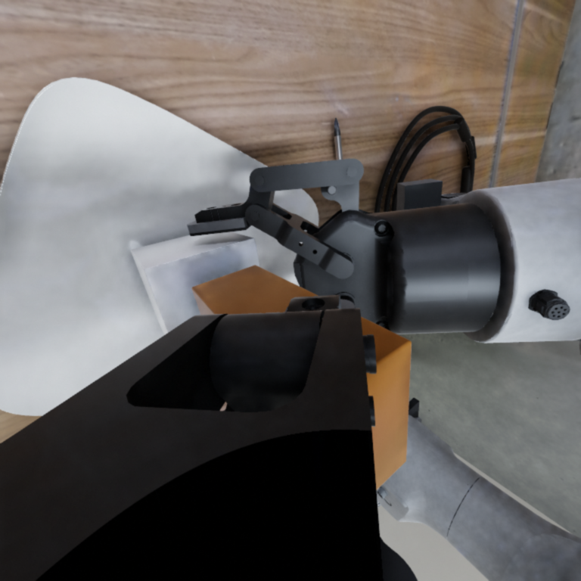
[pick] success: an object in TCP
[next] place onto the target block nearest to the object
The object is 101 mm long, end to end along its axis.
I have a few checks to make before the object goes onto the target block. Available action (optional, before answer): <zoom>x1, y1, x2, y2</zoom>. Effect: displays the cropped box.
<zoom>90, 210, 320, 440</zoom>
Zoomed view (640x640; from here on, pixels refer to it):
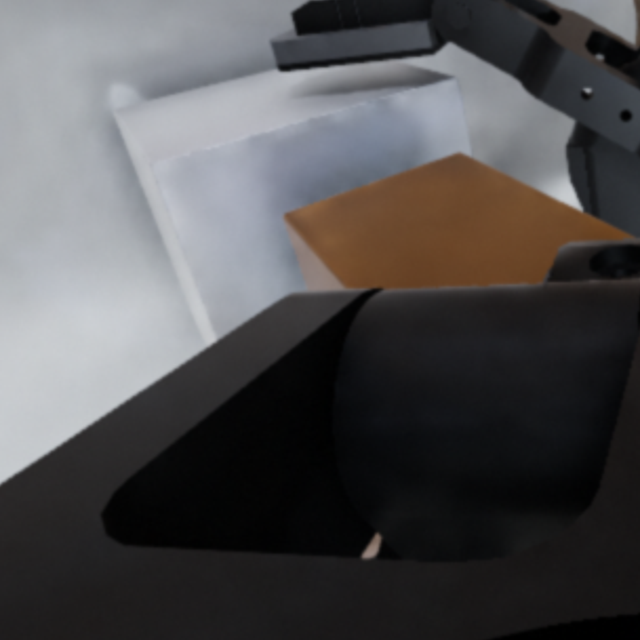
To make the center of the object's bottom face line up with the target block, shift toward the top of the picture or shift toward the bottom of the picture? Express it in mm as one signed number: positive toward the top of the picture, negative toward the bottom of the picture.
5.1
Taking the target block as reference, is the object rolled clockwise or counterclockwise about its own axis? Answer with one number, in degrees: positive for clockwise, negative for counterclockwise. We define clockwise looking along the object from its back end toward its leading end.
-1
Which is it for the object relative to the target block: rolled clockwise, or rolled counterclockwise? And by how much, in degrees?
counterclockwise, 1 degree
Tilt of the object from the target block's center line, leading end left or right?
right
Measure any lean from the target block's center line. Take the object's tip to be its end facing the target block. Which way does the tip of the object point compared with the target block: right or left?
Right
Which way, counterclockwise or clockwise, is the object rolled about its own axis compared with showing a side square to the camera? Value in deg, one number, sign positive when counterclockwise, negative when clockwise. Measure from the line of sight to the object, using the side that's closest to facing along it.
-26
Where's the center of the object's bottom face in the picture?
(408, 297)
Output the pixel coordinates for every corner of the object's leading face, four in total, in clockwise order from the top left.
(280, 213), (460, 150), (508, 364), (358, 439)
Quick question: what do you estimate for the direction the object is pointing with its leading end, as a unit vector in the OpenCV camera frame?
[-0.54, -0.29, 0.79]
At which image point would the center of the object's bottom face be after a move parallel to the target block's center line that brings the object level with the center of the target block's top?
(376, 271)
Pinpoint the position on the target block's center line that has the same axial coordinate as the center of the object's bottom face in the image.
(389, 280)
